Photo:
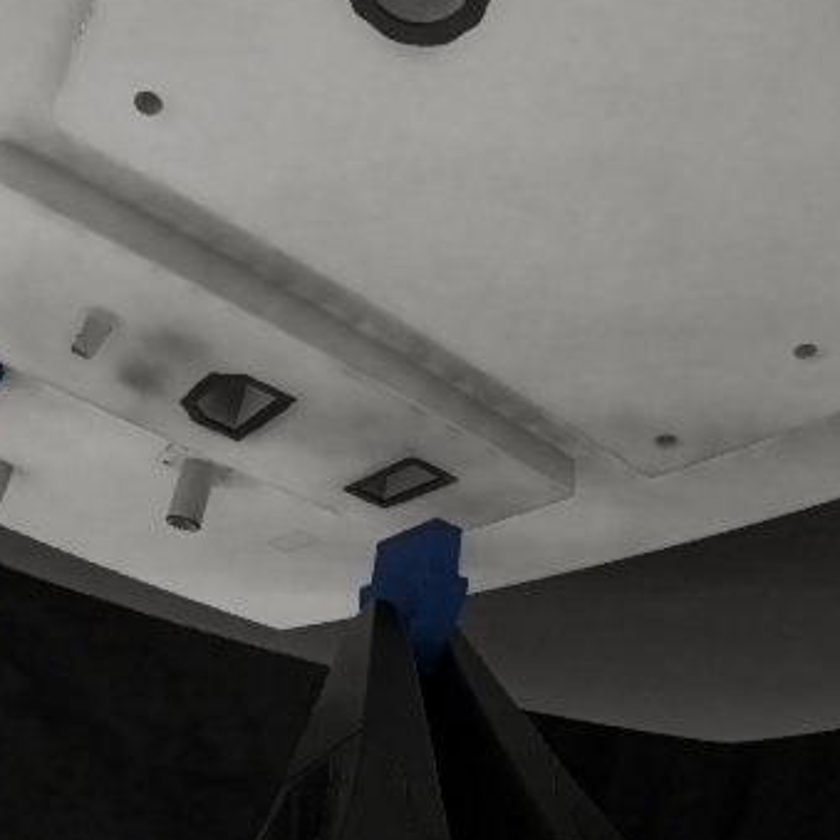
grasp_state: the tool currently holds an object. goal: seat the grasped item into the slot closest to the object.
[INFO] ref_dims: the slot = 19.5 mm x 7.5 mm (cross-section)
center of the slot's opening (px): (397, 484)
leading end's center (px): (418, 535)
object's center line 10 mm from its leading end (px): (412, 584)
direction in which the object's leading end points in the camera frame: [0.15, -0.85, 0.51]
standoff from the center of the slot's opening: 10 mm
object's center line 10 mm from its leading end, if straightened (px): (411, 585)
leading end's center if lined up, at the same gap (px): (390, 531)
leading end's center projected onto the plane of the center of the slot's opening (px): (425, 489)
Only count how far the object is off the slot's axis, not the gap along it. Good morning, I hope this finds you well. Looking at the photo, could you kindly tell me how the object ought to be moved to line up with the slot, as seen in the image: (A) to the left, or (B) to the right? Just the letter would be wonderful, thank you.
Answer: A
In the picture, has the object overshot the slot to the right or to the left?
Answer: It has overshot to the right.
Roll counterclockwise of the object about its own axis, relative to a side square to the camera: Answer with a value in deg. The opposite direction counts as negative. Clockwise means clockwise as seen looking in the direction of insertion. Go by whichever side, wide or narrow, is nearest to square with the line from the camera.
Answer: -36
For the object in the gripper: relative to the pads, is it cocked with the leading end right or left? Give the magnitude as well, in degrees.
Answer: 1° right
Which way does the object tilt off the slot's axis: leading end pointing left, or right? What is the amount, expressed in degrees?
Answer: 1° left
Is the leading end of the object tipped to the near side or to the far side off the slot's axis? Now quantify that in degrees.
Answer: 2° to the far side
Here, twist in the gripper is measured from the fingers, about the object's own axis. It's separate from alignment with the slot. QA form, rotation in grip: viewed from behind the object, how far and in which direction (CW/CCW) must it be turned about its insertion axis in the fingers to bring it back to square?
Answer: 7° CCW
